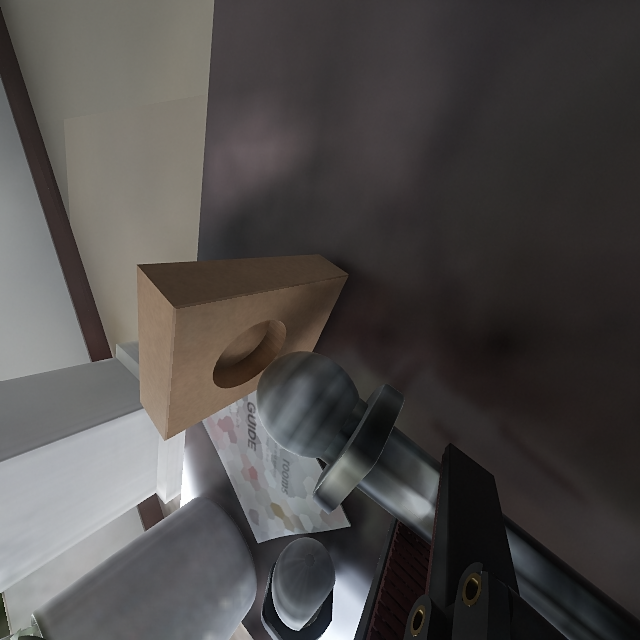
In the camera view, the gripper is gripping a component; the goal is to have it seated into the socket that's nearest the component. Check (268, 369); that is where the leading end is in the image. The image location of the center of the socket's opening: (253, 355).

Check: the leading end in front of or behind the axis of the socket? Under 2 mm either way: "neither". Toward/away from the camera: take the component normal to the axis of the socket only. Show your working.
Leading end at (268, 369), socket at (253, 355)
Gap along the axis ≈ 9.1 mm
Pushed straight in, it lands at (258, 359)
Its miss has a component of 7.0 px away from the viewer
Scale that way ≈ 0.77 px/mm
Offset = 7.0 / 0.77 = 9.1 mm
=> Behind
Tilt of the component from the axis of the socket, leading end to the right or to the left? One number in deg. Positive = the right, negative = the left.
-7
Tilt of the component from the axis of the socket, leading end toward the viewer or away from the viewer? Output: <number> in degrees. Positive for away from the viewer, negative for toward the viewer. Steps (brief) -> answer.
If it were straight, the component would be seen about 66° from end-on
It's seen about 73° from end-on
Its back end leans 73 - 66 = 7° away from the viewer, so its leading end points toward the viewer
=> -7
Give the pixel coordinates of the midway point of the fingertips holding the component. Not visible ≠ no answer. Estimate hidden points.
(442, 489)
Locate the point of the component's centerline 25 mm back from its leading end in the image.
(300, 394)
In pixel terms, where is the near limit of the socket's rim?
(236, 337)
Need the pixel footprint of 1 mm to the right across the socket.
1.8
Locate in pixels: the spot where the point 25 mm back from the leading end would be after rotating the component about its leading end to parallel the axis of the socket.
(296, 398)
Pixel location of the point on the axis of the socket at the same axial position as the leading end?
(262, 365)
